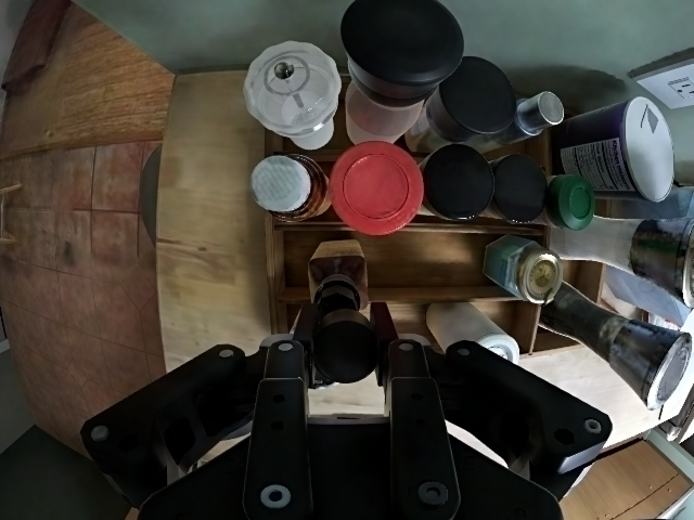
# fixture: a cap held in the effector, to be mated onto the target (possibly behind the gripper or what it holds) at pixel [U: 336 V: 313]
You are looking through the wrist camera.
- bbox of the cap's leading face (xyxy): [316, 308, 373, 362]
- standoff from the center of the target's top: 18.9 mm
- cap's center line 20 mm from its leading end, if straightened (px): x=344, y=358
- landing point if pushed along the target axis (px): x=345, y=320

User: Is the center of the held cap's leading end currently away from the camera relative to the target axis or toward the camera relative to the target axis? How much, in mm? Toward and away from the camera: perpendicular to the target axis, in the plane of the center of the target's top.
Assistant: away, 4.0 mm

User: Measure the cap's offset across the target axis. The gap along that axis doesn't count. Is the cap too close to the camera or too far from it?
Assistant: Too far

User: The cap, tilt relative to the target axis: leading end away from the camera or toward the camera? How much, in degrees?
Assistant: away, 5 degrees

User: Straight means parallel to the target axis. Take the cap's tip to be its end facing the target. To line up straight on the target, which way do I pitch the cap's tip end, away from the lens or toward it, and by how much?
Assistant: Toward the lens, 5°

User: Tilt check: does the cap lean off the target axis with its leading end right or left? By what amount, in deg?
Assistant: 0 degrees
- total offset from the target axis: 5.8 mm
